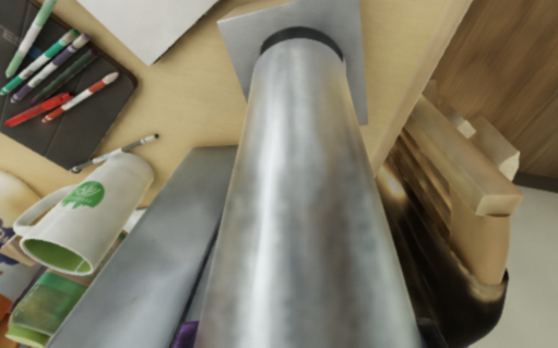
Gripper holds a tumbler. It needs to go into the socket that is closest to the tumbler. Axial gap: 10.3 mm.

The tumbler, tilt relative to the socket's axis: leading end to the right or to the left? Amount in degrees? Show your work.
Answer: Leading end at (298, 80)
50 mm back along its center line: (299, 123)
If it were straight, that would be at (292, 111)
The difference has a component of 8.4 px to the right
At about 1.48 px/mm, that's 8.4 / 1.48 = 5.7 mm
Its rear end leans asin(5.7 / 50) = 7° that way, so its leading end points to the left
So: Left, 7 degrees

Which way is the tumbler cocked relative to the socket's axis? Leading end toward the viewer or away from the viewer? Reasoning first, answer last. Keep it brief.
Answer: If it were straight, the tumbler would be seen about 25° from end-on
It's seen about 36° from end-on
Its rear end leans 36 - 25 = 11° away from the viewer, so its leading end points toward the viewer
So: Toward
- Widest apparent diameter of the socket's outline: 94 px
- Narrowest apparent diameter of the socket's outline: 87 px
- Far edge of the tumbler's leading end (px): (291, 112)
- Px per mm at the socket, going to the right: 1.2
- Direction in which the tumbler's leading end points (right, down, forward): [0.04, -0.73, 0.68]
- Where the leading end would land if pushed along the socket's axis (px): (299, 74)
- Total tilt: 12 degrees
